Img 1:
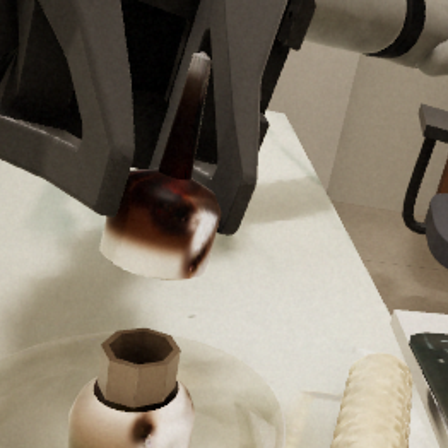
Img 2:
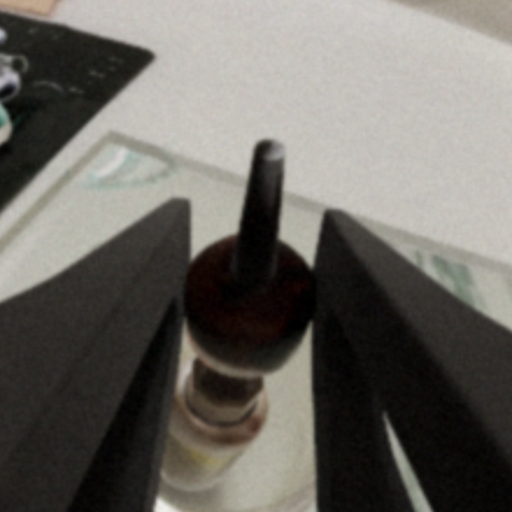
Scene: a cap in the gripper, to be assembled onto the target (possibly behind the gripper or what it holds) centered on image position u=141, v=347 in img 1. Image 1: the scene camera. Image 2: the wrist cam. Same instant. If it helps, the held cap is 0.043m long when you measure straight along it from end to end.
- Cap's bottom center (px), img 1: (154, 262)
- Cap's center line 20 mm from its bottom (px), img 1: (176, 170)
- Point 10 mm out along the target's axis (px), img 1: (146, 308)
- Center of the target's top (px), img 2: (228, 374)
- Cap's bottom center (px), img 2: (244, 326)
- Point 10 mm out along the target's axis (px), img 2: (236, 354)
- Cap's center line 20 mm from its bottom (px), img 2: (253, 265)
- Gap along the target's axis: 0.021 m
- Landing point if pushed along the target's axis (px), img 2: (226, 374)
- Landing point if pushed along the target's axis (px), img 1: (143, 346)
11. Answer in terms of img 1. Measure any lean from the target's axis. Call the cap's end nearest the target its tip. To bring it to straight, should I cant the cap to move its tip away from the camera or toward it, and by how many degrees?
Tip away from the camera, 7°
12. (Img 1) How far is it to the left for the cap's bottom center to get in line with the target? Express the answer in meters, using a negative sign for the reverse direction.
0.000
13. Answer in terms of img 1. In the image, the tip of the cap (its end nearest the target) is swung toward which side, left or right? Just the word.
left
